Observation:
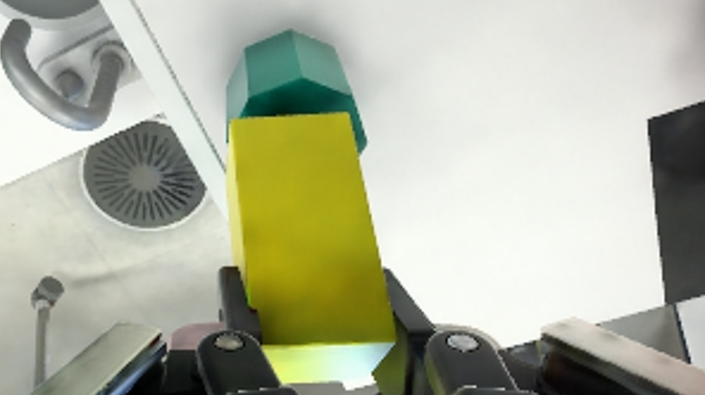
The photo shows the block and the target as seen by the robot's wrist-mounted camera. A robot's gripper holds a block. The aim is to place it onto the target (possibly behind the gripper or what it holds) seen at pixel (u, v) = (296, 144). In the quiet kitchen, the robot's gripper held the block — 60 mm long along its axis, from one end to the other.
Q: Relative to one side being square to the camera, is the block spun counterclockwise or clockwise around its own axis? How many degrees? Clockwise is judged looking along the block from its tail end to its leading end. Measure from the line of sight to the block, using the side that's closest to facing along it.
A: Clockwise, 12°
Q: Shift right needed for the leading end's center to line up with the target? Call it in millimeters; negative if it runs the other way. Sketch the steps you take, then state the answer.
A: Leading end at [282, 148], target at [296, 144]
Gap along the axis ≈ 11.2 mm
Pushed straight on, it lands at [279, 129]
Its miss has a component of 14.6 px left
Scale that way ≈ 3.6 px/mm
Offset = 14.6 / 3.6 = 4.1 mm
Final answer: 4.1
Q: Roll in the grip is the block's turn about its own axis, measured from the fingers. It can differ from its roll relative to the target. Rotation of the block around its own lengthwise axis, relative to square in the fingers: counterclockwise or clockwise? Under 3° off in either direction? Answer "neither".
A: neither
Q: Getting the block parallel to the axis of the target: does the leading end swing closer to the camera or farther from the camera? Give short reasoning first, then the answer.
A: Leading end at [282, 148]
50 mm back along its center line: [309, 324]
If it were straight, that would be at [300, 266]
The difference has a component of 74.7 px farther from the camera
At about 3.39 px/mm, that's 74.7 / 3.39 = 22.0 mm
Its tail end leans asin(22.0 / 50) = 26° that way, so its leading end points closer to the camera
Final answer: Farther
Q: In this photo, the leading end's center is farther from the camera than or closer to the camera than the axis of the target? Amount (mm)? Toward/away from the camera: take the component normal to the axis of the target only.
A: Closer, 5.8 mm
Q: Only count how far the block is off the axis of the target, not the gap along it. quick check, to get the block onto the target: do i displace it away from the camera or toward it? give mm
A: away from the camera, 5.8 mm
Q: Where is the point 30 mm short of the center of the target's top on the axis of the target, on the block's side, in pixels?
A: [308, 202]
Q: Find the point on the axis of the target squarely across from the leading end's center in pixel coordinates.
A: [300, 164]
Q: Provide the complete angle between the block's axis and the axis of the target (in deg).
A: 26°
